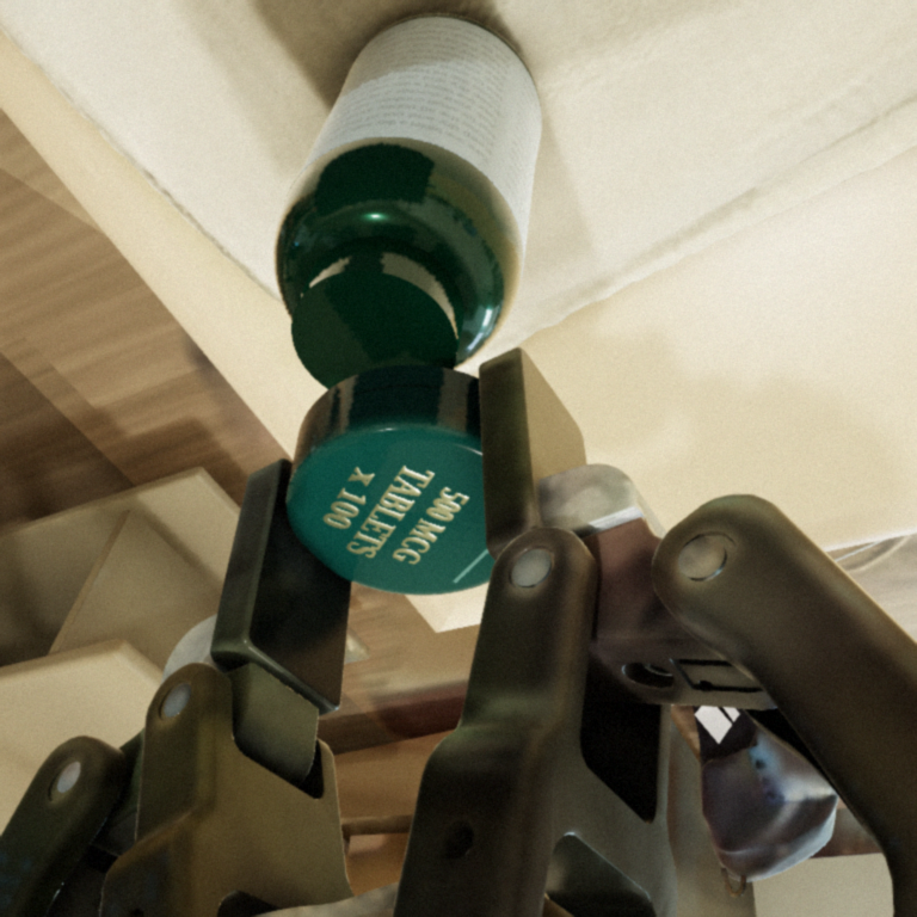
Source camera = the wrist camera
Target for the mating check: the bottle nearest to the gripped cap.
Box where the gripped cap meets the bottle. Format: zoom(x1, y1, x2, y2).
zoom(240, 190, 690, 640)
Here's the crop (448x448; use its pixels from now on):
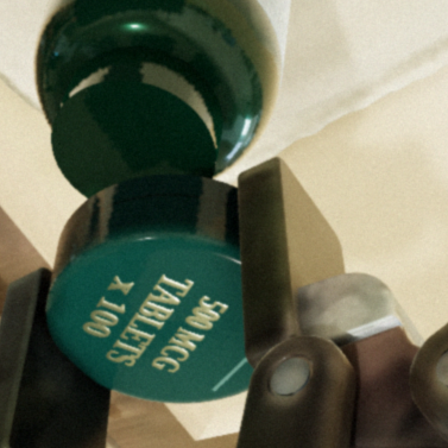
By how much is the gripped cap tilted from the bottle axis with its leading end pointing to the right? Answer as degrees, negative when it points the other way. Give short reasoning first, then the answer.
Leading end at [178, 266]
10 mm back along its center line: [175, 311]
If it were straight, that would be at [169, 310]
The difference has a component of 5.7 px to the right
At about 6.38 px/mm, that's 5.7 / 6.38 = 0.9 mm
Its back end leans asin(0.9 / 10) = 5° that way, so its leading end points to the left
=> -5
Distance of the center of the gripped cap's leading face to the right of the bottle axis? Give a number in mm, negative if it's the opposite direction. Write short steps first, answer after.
Leading end at [178, 266], bottle at [133, 152]
Gap along the axis ≈ 24.2 mm
Pushed straight on, it lands at [197, 175]
Its miss has a component of 68.3 px to the right
Scale that way ≈ 5.48 px/mm
Offset = 68.3 / 5.48 = 12.5 mm
=> 12.5
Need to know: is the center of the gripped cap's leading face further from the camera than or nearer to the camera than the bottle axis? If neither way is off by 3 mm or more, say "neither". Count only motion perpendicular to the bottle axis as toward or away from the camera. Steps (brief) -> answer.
Leading end at [178, 266], bottle at [133, 152]
Gap along the axis ≈ 24.2 mm
Pushed straight on, it lands at [197, 175]
Its miss has a component of 6.0 px further from the camera
Scale that way ≈ 4.29 px/mm
Offset = 6.0 / 4.29 = 1.4 mm
=> neither
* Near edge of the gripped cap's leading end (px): [206, 174]
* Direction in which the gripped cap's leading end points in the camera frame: [0.03, -0.71, 0.71]
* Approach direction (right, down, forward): [0.11, -0.69, 0.71]
